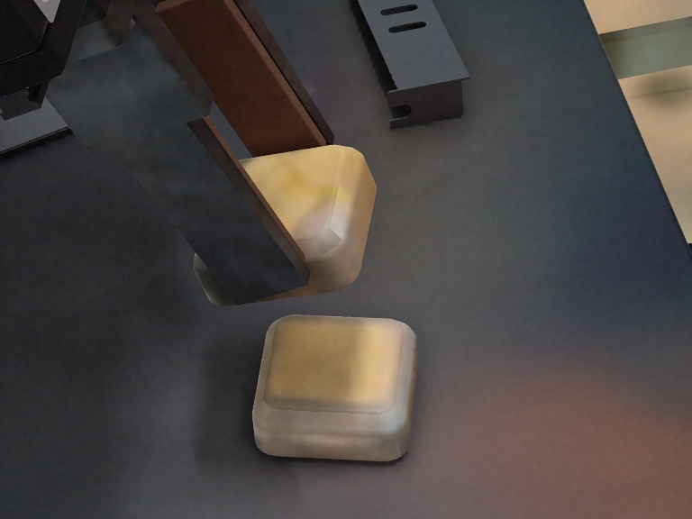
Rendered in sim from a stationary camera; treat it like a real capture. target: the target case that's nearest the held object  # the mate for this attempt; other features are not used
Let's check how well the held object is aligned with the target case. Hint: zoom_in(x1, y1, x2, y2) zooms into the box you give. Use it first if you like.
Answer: zoom_in(180, 90, 560, 470)
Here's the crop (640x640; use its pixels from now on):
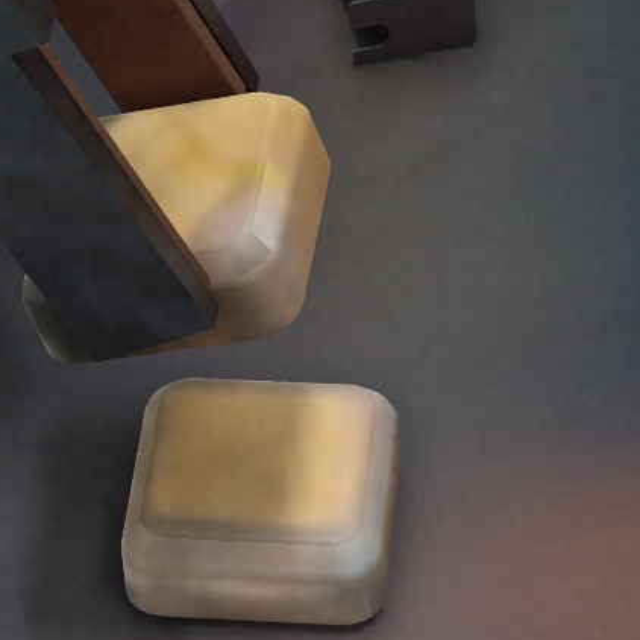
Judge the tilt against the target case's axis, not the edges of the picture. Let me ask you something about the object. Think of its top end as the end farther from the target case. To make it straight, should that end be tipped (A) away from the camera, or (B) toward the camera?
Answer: B
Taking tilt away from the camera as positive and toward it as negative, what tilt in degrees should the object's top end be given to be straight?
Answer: -3°
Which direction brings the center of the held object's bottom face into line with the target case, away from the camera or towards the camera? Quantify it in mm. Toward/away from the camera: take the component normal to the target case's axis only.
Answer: towards, 1.5 mm
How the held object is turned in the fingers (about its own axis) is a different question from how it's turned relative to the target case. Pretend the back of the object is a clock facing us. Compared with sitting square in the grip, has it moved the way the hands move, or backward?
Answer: It has moved the way the hands move, 2°.
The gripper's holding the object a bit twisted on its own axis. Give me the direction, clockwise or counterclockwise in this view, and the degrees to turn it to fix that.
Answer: Counterclockwise, 2°
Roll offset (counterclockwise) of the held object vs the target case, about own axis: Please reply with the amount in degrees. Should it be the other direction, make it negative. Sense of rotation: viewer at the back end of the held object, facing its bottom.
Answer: -2
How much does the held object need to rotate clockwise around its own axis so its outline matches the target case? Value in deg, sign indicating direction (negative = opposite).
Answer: -2
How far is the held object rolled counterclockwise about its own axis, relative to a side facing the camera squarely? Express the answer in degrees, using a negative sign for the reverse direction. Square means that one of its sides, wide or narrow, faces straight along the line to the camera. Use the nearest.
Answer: -26
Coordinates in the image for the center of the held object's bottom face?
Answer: (192, 259)
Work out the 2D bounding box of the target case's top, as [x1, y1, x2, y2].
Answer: [128, 371, 385, 549]
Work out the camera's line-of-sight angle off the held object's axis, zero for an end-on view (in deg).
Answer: 52°
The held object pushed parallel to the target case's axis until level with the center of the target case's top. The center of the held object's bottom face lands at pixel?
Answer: (210, 454)
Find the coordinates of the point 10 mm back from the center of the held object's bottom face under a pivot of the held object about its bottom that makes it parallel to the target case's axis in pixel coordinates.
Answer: (187, 200)
